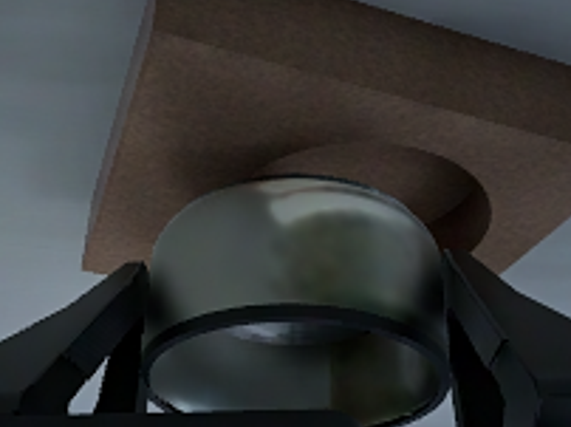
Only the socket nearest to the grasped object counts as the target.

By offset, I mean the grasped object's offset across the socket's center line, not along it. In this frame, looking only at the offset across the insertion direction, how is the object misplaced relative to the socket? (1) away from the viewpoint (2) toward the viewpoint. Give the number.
2

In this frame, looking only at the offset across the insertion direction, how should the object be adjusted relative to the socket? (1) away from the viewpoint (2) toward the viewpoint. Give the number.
1

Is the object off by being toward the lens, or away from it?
Toward the lens, 14 mm.

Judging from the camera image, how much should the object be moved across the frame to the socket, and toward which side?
16 mm toward the right

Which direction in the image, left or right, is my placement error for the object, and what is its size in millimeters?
Left, 16 mm
